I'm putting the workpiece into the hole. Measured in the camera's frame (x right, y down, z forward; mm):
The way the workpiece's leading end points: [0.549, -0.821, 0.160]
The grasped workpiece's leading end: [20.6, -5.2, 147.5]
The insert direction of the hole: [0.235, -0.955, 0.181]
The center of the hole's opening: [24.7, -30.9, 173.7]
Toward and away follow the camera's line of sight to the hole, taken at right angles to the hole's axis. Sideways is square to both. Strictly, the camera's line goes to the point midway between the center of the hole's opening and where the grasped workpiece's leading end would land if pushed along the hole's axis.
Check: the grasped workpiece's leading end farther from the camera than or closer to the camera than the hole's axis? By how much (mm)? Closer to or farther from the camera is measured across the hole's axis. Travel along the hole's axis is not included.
closer, 21 mm
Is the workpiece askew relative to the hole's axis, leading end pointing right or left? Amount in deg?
right, 20°
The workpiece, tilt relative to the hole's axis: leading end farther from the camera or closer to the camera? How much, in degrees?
farther, 2°
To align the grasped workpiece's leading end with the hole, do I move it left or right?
left
